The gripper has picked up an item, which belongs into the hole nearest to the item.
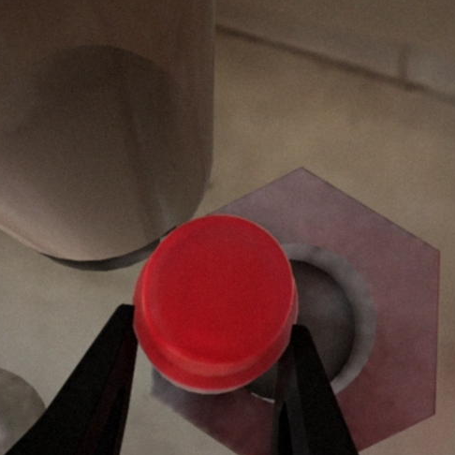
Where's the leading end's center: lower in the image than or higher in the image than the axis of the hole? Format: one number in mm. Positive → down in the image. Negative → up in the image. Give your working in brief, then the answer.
Leading end at (211, 319), hole at (294, 323)
Gap along the axis ≈ 9.3 mm
Pushed straight in, it lands at (211, 322)
Its miss has a component of 1.2 px up in the image
Scale that way ≈ 3.98 px/mm
Offset = 1.2 / 3.98 = 0.3 mm
=> -0.3

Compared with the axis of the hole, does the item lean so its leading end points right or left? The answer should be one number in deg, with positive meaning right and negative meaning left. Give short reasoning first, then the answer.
Leading end at (211, 319)
30 mm back along its center line: (216, 286)
If it were straight, that would be at (210, 303)
The difference has a component of 5.9 px right
At about 5.77 px/mm, that's 5.9 / 5.77 = 1.0 mm
Its tail end leans asin(1.0 / 30) = 2° that way, so its leading end points left
=> -2

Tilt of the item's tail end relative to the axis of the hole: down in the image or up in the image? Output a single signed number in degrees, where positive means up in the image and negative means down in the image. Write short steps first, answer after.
Leading end at (211, 319)
30 mm back along its center line: (216, 286)
If it were straight, that would be at (210, 303)
The difference has a component of 17.2 px up in the image
At about 5.71 px/mm, that's 17.2 / 5.71 = 3.0 mm
Its tail end leans asin(3.0 / 30) = 6° that way, so its leading end points down in the image
=> 6

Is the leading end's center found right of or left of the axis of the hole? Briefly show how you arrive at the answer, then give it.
Leading end at (211, 319), hole at (294, 323)
Gap along the axis ≈ 9.3 mm
Pushed straight in, it lands at (211, 322)
Its miss has a component of 82.9 px left
Scale that way ≈ 4.02 px/mm
Offset = 82.9 / 4.02 = 20.6 mm
=> Left
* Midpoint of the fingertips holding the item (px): (210, 329)
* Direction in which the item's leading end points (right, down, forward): [0.03, 0.17, 0.99]
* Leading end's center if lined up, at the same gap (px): (300, 320)
